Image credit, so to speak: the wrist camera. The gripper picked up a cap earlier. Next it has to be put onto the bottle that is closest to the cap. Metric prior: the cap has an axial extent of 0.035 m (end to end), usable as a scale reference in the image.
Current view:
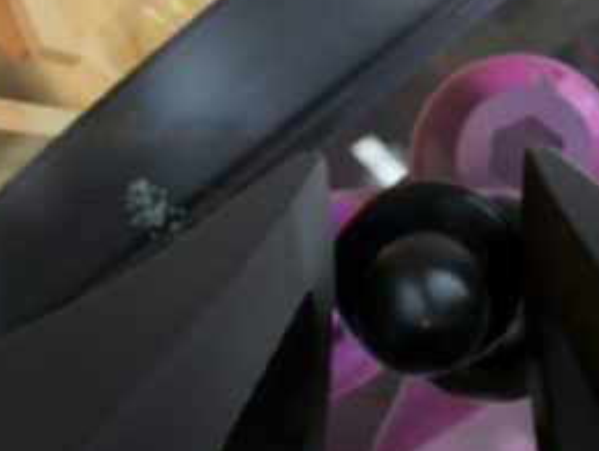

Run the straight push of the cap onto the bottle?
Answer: No. Tilt the cap's back end 4° to the left, pivoting on its leading end. Shift the cap 7.6 mm to the right and 10.2 mm toward the bottom of the picture. Then push it straight on.
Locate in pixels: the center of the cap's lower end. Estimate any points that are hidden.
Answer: (430, 263)
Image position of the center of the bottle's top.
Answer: (491, 336)
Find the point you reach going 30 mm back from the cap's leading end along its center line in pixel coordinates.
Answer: (420, 312)
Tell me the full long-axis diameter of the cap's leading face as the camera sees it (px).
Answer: 175 px
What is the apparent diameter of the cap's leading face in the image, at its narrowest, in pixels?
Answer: 169 px
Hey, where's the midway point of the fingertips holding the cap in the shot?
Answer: (426, 199)
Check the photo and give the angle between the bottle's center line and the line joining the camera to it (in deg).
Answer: 14°
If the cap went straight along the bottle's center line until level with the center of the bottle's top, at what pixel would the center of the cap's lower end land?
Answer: (433, 260)
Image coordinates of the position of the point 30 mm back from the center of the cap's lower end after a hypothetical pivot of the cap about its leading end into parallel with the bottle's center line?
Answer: (397, 310)
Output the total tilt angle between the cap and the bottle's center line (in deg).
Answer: 4°
